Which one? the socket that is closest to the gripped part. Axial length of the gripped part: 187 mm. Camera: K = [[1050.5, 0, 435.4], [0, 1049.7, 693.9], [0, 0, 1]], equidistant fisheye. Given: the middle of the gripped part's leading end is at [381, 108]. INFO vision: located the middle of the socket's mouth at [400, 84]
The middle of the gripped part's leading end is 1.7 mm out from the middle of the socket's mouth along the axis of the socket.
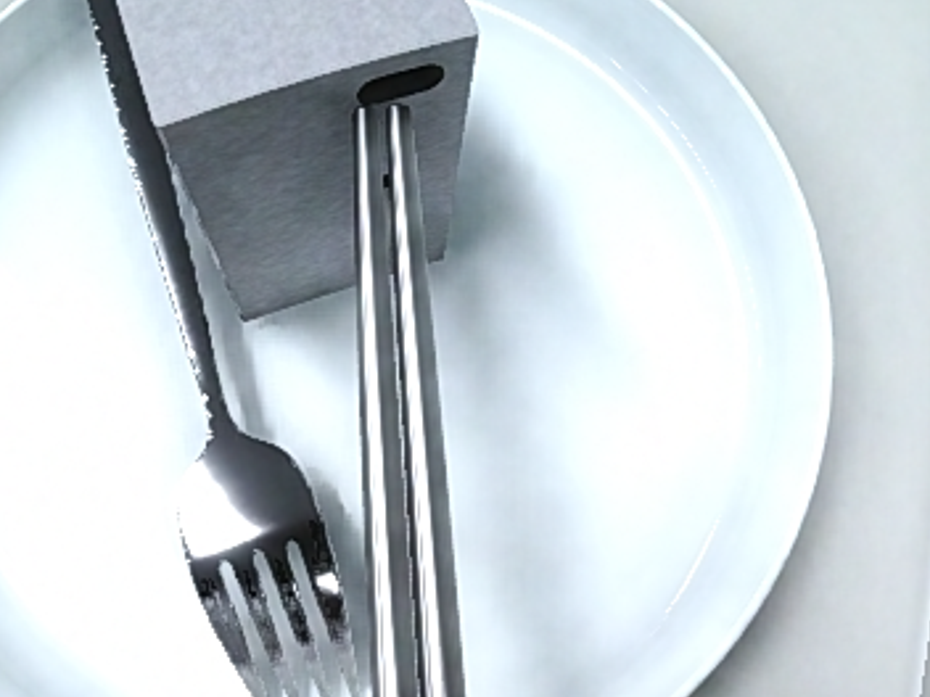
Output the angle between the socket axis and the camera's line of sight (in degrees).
61 deg
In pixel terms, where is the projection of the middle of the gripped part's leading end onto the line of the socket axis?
[405, 95]
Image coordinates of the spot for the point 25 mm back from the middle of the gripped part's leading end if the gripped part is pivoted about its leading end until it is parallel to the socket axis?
[447, 282]
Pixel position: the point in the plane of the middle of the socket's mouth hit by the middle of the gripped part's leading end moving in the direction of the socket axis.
[377, 97]
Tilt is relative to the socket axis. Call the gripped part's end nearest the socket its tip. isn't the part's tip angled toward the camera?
no
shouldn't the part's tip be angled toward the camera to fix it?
yes
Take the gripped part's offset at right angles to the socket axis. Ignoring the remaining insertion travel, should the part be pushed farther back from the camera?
No.
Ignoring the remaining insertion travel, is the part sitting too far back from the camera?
Yes.
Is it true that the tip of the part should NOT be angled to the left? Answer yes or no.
no
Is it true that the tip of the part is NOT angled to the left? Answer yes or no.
yes
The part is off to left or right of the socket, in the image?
Left
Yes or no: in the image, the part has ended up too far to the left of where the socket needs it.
Yes
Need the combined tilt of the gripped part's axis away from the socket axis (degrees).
15 deg
